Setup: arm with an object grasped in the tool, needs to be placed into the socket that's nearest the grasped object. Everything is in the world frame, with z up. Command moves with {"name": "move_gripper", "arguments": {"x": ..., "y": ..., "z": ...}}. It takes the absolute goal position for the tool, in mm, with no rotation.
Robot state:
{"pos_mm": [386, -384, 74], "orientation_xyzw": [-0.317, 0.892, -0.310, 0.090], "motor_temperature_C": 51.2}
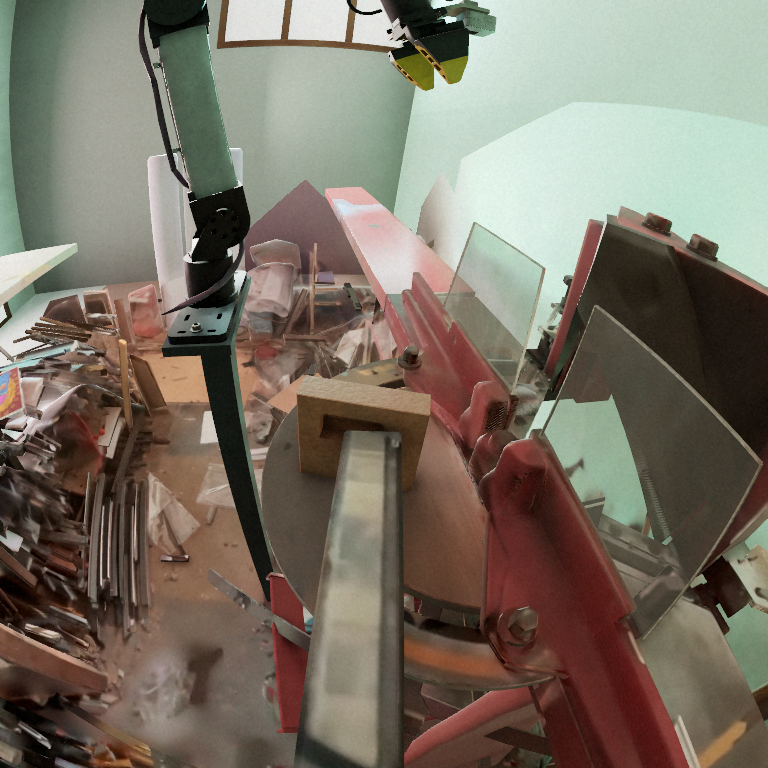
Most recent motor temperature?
51.2 C

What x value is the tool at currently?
386

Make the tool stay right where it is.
{"name": "move_gripper", "arguments": {"x": 386, "y": -384, "z": 74}}
